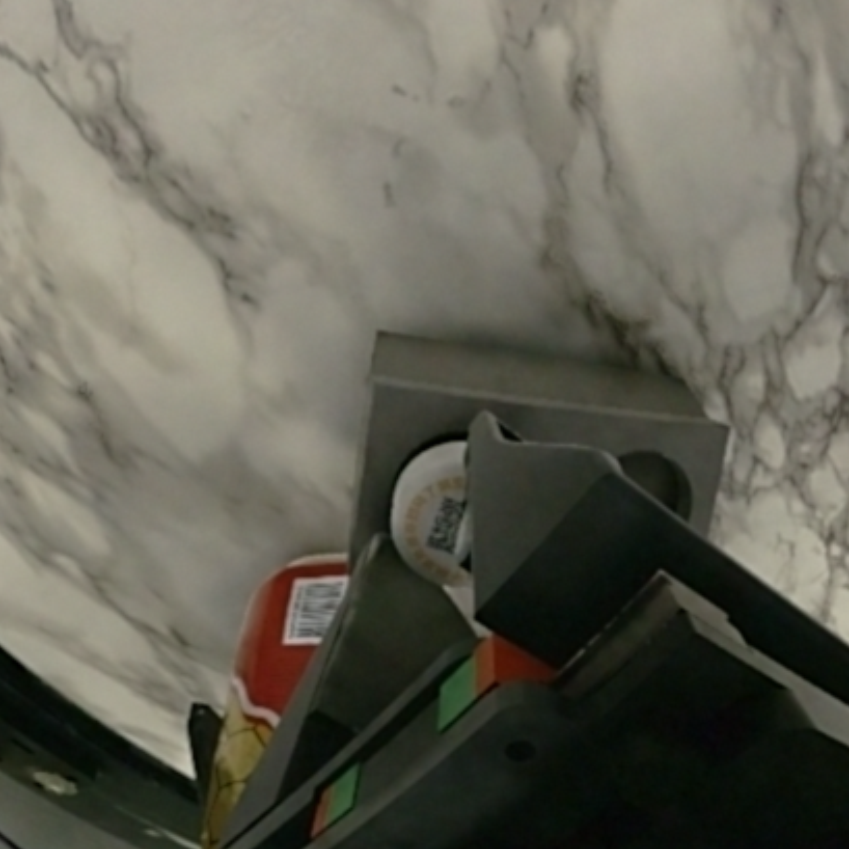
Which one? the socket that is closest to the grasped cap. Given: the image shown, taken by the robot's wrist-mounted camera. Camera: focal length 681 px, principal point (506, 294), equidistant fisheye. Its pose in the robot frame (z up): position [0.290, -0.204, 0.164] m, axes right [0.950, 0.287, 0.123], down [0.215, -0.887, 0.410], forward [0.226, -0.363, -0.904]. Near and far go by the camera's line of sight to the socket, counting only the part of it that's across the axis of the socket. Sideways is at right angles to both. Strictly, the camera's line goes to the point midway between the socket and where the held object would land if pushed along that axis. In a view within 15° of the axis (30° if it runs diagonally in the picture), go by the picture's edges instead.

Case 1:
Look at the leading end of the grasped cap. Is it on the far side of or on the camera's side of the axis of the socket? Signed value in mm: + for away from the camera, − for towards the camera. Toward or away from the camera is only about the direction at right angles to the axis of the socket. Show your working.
Leading end at (463, 506), socket at (459, 496)
Gap along the axis ≈ 6.1 mm
Pushed straight in, it lands at (458, 498)
Its miss has a component of 1.1 px away from the camera
Scale that way ≈ 4.03 px/mm
Offset = 1.1 / 4.03 = 0.3 mm
So: +0.3
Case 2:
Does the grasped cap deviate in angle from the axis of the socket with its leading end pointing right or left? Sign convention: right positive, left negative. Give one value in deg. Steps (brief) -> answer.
Leading end at (463, 506)
10 mm back along its center line: (462, 525)
If it were straight, that would be at (471, 521)
The difference has a component of 9.4 px left
At about 4.76 px/mm, that's 9.4 / 4.76 = 2.0 mm
Its tail end leans asin(2.0 / 10) = 12° that way, so its leading end points right
So: +12
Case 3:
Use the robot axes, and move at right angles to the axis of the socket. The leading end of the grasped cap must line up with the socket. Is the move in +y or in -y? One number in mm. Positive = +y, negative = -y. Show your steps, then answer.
Move right ≈ 0.4 mm, along [0.78, 0.57, -0.25]
Move away from the camera ≈ -0.3 mm, along [0.62, -0.72, 0.32]
y: 0.4 × 0.57 + -0.3 × -0.72 = 0.4 mm
So: +0.4
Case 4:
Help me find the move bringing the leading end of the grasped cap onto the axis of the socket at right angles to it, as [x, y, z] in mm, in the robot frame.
[0.1, 0.4, -0.2]
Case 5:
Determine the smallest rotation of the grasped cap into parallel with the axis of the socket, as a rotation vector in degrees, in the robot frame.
[-7, 8, -4]
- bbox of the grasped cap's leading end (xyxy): [394, 441, 532, 566]
